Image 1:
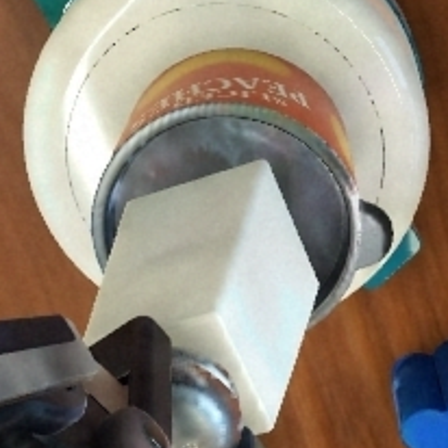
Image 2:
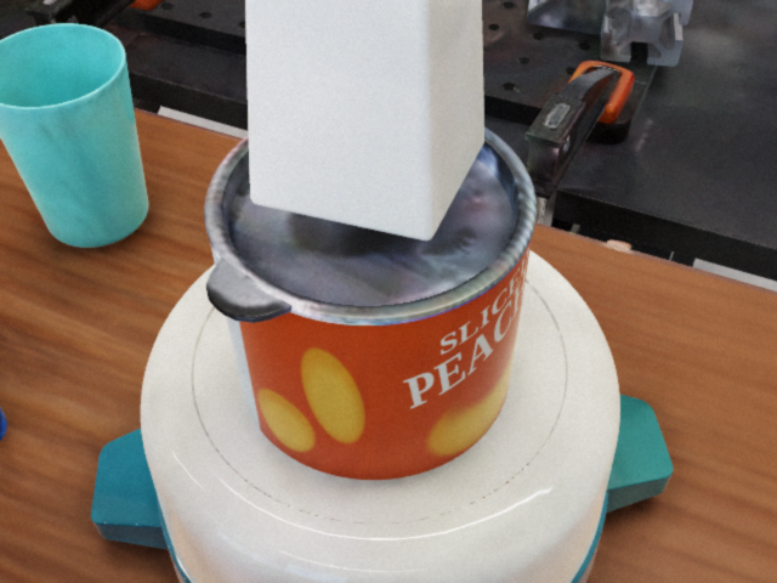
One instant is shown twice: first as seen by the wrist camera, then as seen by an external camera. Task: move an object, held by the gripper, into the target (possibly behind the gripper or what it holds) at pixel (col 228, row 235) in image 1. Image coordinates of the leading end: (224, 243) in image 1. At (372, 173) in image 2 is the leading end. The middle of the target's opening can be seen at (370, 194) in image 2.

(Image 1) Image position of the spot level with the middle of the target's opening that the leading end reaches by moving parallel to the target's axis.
(226, 235)

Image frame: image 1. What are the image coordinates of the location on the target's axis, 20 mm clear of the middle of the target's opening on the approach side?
(223, 271)

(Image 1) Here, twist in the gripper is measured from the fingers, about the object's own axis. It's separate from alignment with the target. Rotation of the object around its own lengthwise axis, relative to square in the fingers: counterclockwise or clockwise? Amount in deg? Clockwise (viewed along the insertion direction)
14° clockwise

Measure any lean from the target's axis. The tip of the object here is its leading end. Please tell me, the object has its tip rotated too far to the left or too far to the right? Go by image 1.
Too far to the right.

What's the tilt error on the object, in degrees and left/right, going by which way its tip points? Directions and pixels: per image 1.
4° right

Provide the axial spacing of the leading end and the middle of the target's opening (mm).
5.0

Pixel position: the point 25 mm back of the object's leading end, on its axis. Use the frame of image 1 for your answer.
(208, 298)

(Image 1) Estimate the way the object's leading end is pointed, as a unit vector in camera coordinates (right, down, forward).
[0.07, -0.53, 0.85]

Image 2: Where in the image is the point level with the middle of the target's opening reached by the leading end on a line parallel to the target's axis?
(372, 193)

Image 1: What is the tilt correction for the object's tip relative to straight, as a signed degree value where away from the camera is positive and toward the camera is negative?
+5°

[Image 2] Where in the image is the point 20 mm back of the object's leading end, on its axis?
(370, 78)

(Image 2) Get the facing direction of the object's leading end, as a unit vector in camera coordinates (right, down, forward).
[0.01, 0.76, 0.65]

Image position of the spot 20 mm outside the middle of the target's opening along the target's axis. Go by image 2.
(368, 110)

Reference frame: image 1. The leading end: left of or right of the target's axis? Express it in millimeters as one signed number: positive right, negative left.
-0.5

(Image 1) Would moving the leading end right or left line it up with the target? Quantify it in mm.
0.5 mm right

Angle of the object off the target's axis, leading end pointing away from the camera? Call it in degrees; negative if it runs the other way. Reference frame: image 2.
-7

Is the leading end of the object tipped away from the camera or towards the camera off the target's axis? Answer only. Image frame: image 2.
towards
